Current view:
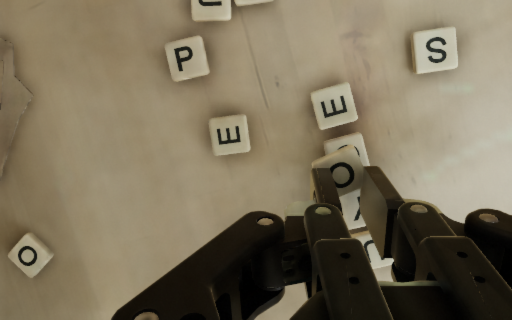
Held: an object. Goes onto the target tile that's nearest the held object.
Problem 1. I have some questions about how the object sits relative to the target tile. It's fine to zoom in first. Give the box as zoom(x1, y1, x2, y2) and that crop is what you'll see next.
zoom(290, 110, 400, 220)
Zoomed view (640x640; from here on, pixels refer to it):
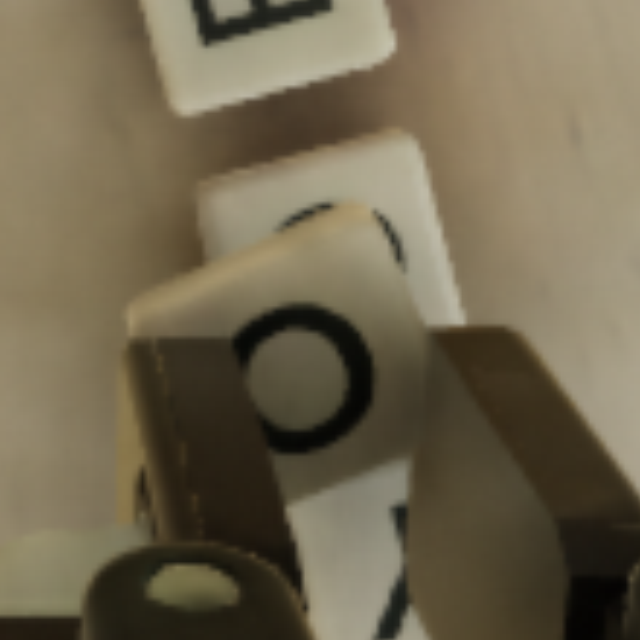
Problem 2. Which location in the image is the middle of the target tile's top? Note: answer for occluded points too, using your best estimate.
[331, 268]
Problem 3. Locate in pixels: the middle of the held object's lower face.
[288, 355]
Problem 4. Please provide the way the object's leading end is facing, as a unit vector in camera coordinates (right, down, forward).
[-0.02, -0.38, 0.93]
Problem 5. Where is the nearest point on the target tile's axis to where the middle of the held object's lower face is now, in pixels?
[369, 312]
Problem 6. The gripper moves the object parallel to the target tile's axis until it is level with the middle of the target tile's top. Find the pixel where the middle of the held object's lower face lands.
[261, 305]
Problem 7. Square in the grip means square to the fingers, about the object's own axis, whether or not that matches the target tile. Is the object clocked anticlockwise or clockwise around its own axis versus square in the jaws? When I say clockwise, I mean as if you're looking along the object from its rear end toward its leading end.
Anticlockwise
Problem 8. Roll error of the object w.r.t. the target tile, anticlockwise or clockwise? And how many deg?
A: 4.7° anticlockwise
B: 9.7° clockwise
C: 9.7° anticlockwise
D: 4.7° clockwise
C
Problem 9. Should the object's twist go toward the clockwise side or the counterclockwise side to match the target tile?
clockwise
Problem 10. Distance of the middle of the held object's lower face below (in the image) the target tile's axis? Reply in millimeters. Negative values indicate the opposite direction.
3.3
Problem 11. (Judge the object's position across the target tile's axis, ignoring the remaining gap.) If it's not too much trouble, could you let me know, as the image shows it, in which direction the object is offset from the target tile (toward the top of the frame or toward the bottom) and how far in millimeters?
Toward the bottom of the frame, 3.3 mm
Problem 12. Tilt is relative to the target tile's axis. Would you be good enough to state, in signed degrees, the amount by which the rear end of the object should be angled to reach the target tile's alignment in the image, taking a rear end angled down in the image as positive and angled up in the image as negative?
-14.2°
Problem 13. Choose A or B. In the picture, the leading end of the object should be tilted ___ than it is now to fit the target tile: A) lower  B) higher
A
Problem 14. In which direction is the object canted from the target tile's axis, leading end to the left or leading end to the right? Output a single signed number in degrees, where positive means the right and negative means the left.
-7.5
